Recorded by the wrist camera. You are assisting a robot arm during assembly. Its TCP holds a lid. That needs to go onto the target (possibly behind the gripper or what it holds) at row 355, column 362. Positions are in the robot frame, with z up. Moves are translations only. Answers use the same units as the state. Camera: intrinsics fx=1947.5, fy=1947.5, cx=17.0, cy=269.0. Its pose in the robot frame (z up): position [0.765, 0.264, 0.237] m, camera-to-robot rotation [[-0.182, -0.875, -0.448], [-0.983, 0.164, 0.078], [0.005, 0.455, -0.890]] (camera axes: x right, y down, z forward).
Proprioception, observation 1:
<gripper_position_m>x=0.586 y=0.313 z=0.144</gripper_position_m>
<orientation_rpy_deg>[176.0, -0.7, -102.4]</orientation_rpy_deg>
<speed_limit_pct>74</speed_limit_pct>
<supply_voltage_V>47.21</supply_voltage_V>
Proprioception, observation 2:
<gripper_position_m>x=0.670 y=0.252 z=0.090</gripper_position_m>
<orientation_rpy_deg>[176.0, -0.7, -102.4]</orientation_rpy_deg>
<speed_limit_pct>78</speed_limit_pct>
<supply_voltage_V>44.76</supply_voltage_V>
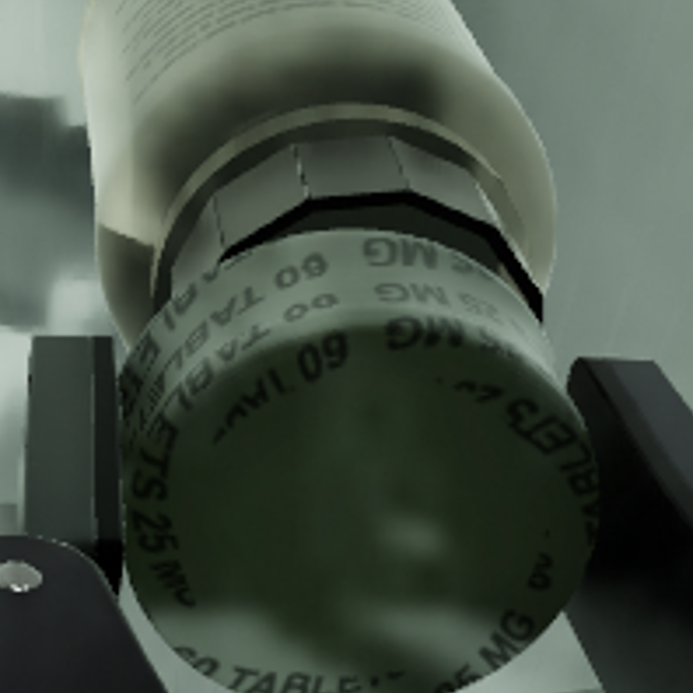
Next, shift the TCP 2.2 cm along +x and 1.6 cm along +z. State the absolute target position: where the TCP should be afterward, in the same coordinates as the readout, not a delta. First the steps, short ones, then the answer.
Now at x=0.670 y=0.252 z=0.090
Move by x=0.022 y=0.000 z=0.016
x: 0.670 + 0.022 = 0.692
y: 0.252 + 0.000 = 0.252
z: 0.090 + 0.016 = 0.106
=> x=0.692 y=0.252 z=0.106

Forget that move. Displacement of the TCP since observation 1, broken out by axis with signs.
x=0.084 y=-0.061 z=-0.054

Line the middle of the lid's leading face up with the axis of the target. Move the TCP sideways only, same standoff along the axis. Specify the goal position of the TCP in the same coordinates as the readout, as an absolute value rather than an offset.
x=0.671 y=0.248 z=0.090
